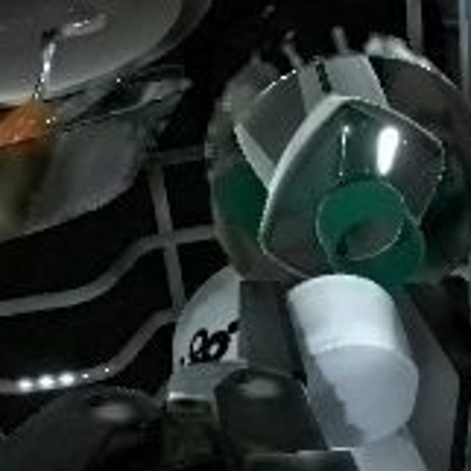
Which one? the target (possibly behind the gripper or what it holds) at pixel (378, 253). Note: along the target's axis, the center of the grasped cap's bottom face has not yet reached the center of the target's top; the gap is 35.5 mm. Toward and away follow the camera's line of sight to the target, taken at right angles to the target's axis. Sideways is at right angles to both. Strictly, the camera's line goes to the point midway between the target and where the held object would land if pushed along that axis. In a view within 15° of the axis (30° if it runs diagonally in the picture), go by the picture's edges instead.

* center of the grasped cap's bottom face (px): (332, 328)
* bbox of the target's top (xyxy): [330, 210, 425, 295]
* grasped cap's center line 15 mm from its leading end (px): (347, 385)
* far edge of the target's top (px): (393, 292)
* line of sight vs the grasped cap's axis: 39°
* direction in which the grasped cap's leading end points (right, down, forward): [-0.05, -0.54, 0.84]
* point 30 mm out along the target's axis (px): (413, 327)
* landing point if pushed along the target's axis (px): (303, 240)
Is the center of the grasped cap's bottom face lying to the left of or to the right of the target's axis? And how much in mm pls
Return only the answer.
left, 13.3 mm
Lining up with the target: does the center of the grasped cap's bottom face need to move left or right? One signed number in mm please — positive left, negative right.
-13.3
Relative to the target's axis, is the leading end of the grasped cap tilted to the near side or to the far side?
near side
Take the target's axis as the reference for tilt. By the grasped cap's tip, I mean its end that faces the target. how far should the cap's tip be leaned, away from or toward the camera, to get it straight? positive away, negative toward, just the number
+6°
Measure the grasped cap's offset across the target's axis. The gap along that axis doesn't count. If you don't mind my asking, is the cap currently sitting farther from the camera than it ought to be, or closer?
closer
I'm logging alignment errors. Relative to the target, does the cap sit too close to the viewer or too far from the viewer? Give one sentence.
It sits too close to the viewer.
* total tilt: 7°
